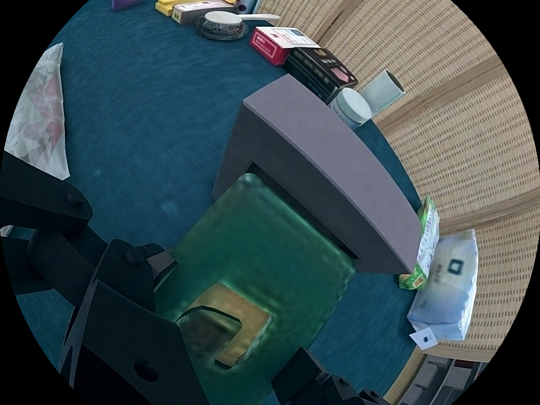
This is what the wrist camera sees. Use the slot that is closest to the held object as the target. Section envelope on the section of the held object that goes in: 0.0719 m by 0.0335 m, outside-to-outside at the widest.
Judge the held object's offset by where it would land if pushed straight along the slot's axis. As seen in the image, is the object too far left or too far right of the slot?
Too far right
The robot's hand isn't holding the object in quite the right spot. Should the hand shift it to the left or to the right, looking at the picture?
It should shift it to the left.
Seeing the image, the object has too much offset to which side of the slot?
The right
